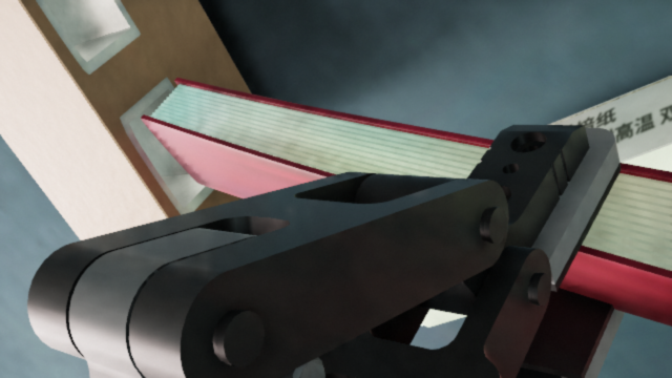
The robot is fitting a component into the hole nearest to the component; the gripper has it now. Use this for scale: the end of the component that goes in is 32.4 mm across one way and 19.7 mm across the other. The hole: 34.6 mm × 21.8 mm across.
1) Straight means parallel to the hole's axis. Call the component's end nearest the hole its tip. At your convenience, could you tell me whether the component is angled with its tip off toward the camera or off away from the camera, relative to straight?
Away

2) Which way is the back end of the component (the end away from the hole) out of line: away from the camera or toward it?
Toward it

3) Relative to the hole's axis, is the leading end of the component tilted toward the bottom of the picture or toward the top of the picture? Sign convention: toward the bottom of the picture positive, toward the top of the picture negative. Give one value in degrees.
-12

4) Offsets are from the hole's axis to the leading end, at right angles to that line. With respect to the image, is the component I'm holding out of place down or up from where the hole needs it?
up

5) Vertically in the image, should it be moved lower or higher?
Lower

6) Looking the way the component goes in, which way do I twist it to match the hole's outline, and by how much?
Clockwise, 12°

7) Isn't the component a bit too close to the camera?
No

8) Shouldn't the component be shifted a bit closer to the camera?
Yes
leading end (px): (188,132)
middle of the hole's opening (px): (175,149)
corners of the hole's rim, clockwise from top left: (126,125), (168,88), (220,170), (182,209)
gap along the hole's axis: 0.0064 m
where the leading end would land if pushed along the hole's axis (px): (175,134)
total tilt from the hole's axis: 15 degrees
